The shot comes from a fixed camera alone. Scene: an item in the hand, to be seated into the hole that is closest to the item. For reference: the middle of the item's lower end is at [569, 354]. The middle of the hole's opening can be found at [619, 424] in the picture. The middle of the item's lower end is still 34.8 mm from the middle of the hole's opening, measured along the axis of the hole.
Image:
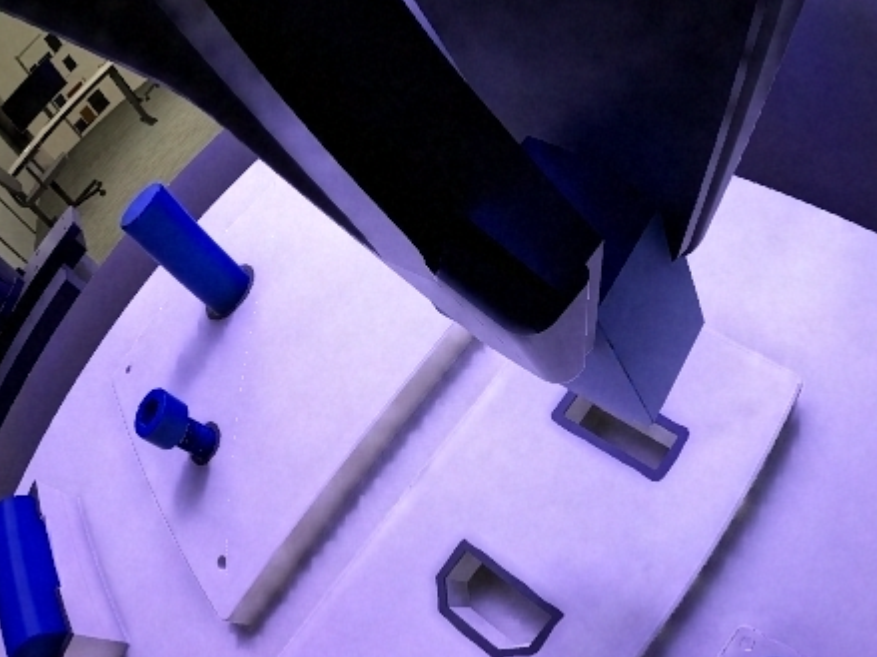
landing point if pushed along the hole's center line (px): [604, 452]
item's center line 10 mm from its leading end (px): [567, 317]

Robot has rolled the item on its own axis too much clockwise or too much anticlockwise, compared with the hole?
anticlockwise
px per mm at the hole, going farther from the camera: 5.5

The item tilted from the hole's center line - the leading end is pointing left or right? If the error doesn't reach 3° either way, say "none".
left

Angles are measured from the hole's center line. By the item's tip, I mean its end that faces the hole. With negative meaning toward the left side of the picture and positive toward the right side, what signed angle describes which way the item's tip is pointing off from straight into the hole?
-6°

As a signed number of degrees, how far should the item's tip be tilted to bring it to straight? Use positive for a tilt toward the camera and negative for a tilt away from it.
+12°

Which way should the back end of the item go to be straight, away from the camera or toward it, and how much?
Away from the camera, 12 degrees.
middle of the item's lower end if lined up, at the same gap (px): [593, 313]
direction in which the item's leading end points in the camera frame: [0.08, 0.35, 0.94]

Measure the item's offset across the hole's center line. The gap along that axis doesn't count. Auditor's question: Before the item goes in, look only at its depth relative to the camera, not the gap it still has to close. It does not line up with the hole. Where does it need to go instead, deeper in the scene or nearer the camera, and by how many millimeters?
Deeper in the scene, 4.1 mm

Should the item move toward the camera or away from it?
away
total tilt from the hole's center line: 13°
